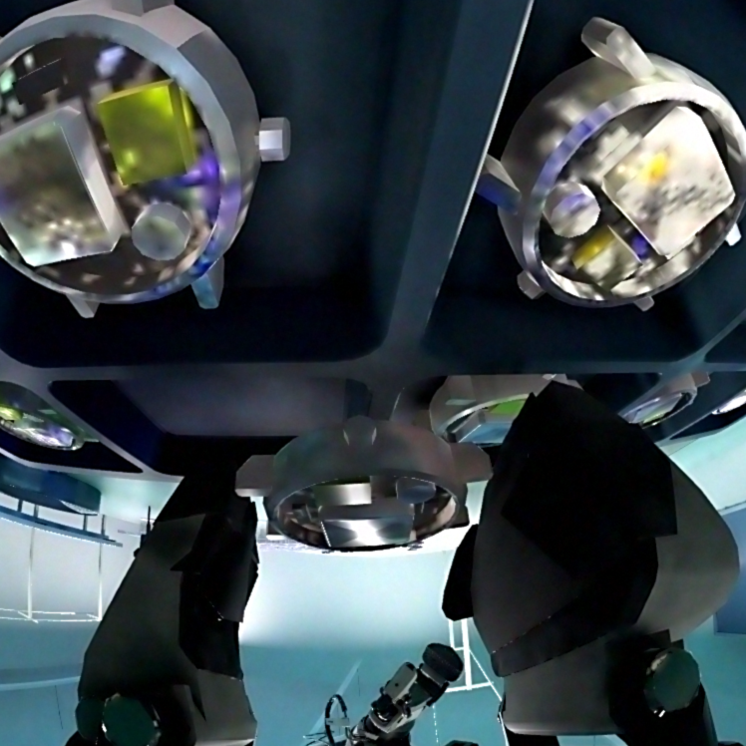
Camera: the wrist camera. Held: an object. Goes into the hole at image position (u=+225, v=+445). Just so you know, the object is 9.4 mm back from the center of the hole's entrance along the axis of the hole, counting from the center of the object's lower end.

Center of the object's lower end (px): (363, 474)
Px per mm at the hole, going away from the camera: 1.5
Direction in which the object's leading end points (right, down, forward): [-0.06, -0.69, 0.72]
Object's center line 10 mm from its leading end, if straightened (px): (367, 525)
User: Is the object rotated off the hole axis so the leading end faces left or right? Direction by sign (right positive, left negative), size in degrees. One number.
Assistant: 4
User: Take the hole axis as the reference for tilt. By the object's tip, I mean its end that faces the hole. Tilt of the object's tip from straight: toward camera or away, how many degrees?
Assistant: Away, 17°
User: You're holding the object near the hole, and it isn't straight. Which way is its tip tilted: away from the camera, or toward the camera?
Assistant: away
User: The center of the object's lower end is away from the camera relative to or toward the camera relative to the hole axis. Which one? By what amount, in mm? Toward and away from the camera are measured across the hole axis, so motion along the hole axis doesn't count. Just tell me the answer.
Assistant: Toward, 13.2 mm
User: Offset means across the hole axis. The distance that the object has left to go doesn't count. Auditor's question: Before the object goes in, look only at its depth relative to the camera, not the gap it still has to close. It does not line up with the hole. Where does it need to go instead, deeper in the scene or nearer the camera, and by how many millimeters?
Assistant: Deeper in the scene, 13.2 mm
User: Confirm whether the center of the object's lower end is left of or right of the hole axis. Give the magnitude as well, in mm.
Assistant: Right, 29.2 mm
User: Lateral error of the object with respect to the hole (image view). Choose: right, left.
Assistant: Right
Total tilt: 17°
